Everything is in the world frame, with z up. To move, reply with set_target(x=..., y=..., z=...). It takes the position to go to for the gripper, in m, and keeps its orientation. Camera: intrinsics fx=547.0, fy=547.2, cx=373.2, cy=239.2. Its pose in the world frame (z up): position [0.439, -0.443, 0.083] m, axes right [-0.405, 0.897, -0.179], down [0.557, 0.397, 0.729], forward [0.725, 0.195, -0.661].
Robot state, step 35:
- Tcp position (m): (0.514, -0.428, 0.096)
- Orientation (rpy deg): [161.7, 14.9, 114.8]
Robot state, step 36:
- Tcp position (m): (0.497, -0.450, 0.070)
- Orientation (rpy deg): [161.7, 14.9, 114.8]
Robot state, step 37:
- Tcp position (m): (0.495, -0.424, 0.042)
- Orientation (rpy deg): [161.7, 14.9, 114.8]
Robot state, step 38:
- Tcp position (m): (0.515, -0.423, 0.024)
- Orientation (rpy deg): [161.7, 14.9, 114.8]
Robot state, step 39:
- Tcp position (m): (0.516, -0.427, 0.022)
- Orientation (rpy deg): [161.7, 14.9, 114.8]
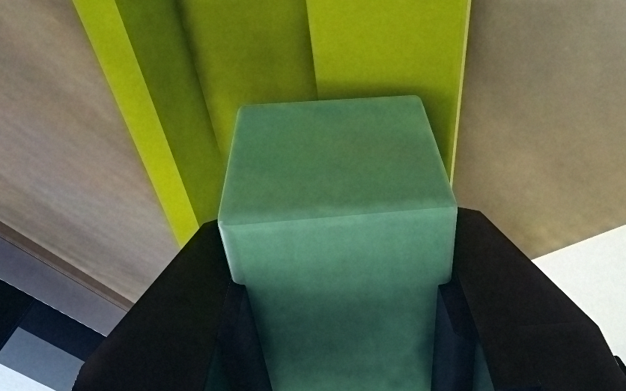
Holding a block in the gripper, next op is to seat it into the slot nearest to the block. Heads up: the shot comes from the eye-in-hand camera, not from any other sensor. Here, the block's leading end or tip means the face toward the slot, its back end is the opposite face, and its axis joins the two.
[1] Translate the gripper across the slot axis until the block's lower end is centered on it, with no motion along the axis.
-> set_target(x=0.512, y=-0.451, z=0.022)

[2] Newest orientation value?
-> [161.7, 14.9, 114.8]

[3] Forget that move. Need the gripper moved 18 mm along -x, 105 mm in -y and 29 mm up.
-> set_target(x=0.498, y=-0.532, z=0.051)
